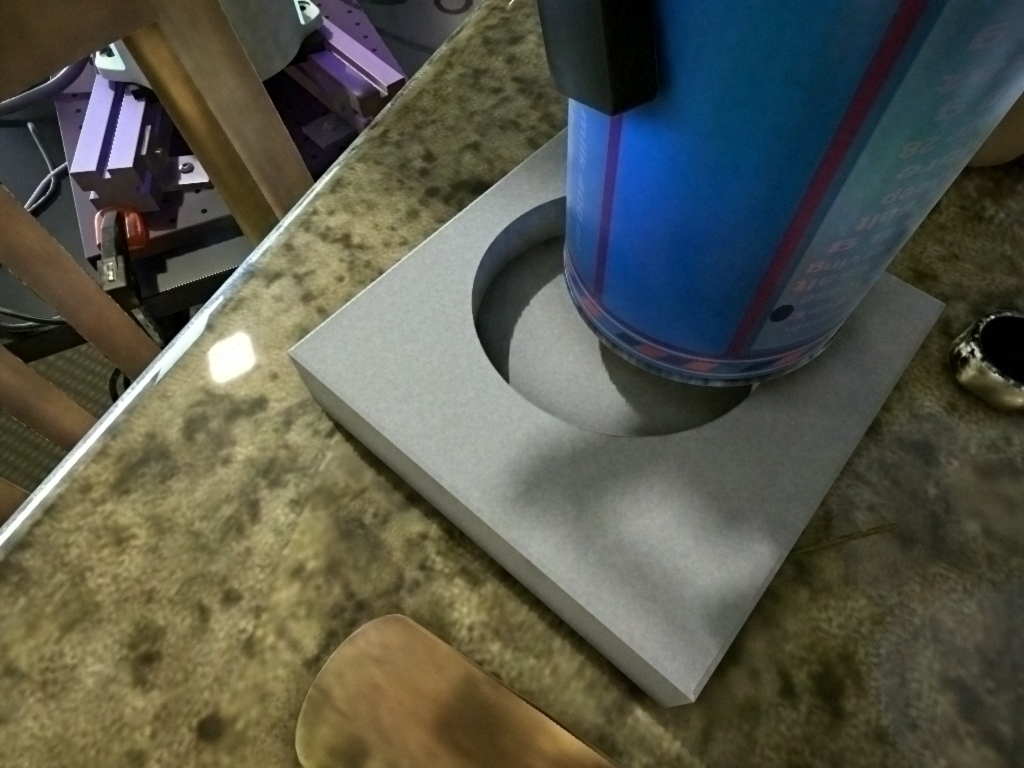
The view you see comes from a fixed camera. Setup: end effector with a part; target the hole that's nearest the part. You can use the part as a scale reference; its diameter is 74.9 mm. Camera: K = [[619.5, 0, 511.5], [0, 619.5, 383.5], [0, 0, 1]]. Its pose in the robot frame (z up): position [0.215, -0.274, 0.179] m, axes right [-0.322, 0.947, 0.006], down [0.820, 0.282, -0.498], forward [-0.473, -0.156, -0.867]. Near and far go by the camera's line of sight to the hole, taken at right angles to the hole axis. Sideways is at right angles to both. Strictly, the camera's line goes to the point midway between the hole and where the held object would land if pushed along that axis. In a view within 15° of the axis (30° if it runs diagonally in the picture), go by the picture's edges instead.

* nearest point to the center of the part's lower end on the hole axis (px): (625, 289)

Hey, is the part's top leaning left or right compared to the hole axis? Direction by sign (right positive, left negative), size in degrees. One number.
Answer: -2
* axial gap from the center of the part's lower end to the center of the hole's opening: 3 mm

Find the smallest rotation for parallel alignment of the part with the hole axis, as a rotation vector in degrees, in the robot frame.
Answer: [-3, -4, 0]

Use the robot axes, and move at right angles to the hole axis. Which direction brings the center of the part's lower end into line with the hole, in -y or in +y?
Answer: -y
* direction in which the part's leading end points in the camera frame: [0.06, 0.45, 0.89]

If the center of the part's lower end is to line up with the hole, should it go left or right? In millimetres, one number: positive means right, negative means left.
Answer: -17

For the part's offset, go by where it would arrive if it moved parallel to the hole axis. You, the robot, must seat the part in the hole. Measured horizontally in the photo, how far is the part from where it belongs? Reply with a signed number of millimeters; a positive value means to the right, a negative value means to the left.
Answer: +17 mm

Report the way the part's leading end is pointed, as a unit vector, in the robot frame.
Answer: [-0.08, 0.05, -1.00]
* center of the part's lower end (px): (704, 260)
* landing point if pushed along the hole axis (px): (701, 269)
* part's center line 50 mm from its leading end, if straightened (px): (775, 89)

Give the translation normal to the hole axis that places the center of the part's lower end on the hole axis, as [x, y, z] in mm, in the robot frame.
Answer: [16.4, -17.5, 0.0]

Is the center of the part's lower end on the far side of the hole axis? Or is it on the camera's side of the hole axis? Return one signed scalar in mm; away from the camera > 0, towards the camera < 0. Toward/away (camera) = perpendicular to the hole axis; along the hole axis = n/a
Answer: 17

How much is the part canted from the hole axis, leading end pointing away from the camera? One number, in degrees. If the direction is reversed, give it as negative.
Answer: 5

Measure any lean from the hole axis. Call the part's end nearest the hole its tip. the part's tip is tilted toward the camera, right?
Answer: no
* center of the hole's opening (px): (623, 298)
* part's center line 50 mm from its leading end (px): (760, 99)
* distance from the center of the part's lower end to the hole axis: 24 mm
